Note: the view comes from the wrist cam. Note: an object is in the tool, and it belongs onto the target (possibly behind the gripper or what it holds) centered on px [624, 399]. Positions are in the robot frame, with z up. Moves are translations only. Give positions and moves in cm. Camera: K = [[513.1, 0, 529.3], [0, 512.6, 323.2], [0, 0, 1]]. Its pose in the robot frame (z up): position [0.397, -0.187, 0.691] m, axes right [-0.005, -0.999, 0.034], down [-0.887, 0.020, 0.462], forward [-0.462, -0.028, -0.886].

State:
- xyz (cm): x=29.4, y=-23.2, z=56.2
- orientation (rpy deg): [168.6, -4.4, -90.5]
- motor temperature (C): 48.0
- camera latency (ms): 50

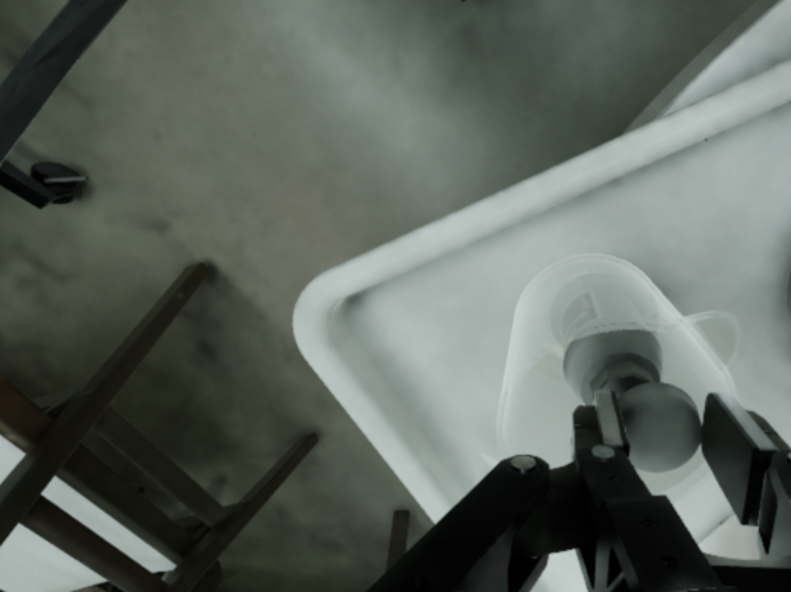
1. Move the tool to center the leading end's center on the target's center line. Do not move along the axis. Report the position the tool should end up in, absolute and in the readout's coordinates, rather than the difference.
x=29.3, y=-22.5, z=56.2
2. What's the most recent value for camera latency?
50 ms
